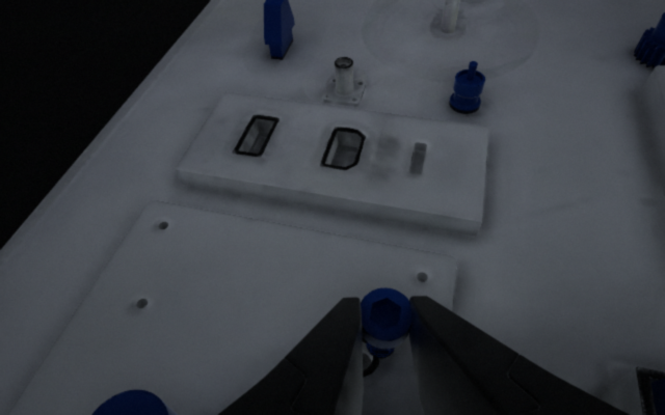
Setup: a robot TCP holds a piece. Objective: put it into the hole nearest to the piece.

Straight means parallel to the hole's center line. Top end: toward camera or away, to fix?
away
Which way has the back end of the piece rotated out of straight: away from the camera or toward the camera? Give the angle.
Toward the camera, 8°
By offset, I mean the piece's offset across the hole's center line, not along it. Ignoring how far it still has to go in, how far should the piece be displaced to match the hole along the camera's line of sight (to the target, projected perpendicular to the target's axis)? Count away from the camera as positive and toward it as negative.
-2.7 mm
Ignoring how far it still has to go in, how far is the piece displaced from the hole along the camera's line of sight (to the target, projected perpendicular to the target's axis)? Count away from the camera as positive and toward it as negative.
+2.7 mm
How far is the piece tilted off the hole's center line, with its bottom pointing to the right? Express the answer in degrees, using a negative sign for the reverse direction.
-1
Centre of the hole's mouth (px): (356, 355)
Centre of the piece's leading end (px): (380, 344)
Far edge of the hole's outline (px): (357, 339)
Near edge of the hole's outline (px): (355, 372)
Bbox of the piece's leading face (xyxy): [366, 329, 394, 358]
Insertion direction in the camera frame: [0.04, 0.63, 0.78]
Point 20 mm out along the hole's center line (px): (356, 324)
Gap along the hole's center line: 2.5 mm
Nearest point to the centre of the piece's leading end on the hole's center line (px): (356, 351)
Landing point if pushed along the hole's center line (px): (380, 347)
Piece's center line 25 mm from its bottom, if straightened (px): (384, 302)
